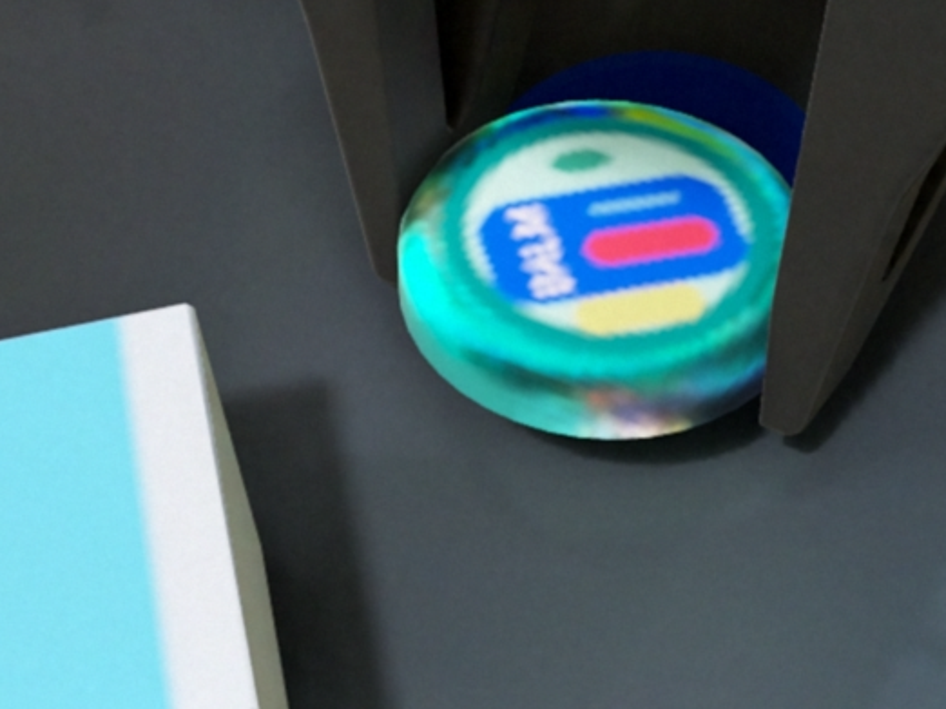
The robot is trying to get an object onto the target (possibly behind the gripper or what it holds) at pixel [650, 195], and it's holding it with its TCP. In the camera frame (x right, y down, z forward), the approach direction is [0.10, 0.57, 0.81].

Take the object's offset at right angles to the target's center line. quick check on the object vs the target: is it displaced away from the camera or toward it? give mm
toward the camera, 15 mm
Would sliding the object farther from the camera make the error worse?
No
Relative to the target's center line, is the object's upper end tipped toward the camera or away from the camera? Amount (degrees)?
9.6° away
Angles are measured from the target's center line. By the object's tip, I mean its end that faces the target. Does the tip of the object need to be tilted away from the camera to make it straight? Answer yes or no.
yes
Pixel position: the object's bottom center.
x=603, y=283
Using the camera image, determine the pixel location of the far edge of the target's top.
x=641, y=50
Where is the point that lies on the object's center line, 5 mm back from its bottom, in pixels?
x=606, y=243
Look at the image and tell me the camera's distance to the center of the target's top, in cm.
26.3 cm
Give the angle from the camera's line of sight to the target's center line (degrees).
36.4
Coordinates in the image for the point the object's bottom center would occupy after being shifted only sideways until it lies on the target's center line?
x=648, y=148
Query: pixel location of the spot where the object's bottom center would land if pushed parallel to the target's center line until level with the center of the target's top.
x=606, y=328
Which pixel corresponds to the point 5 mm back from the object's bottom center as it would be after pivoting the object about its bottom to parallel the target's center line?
x=601, y=251
